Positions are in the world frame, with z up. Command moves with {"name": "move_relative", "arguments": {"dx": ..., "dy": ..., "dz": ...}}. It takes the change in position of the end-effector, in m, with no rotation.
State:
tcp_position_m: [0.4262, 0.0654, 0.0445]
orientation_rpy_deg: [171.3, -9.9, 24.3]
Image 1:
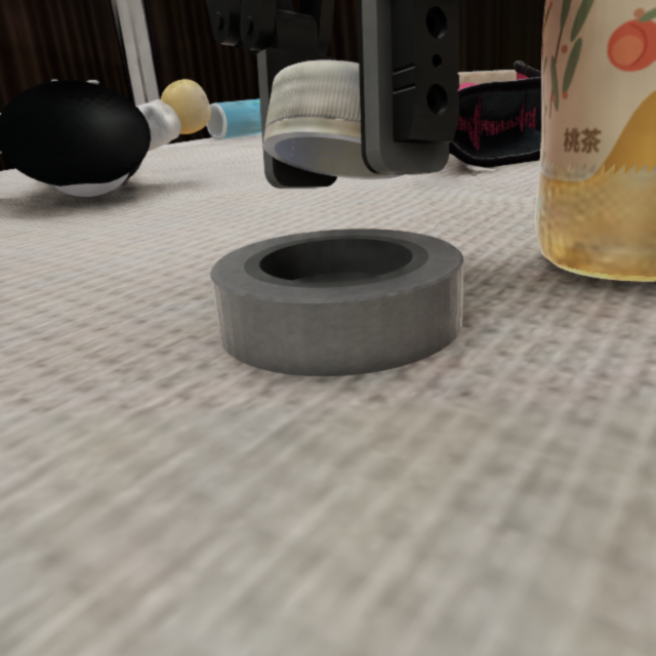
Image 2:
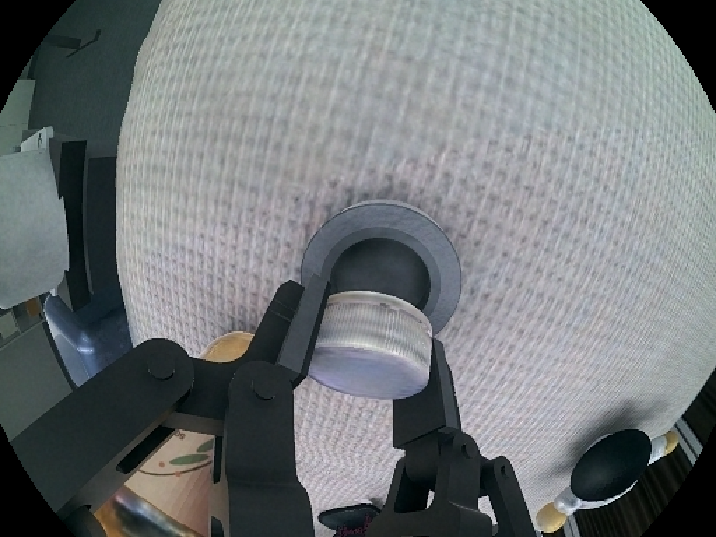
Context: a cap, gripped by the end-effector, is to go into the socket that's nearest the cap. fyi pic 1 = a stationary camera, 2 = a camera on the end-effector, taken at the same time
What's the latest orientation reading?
[171.3, -9.9, 24.3]
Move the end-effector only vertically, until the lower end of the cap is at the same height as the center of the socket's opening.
{"name": "move_relative", "arguments": {"dx": 0.0000, "dy": 0.0000, "dz": -0.0260}}
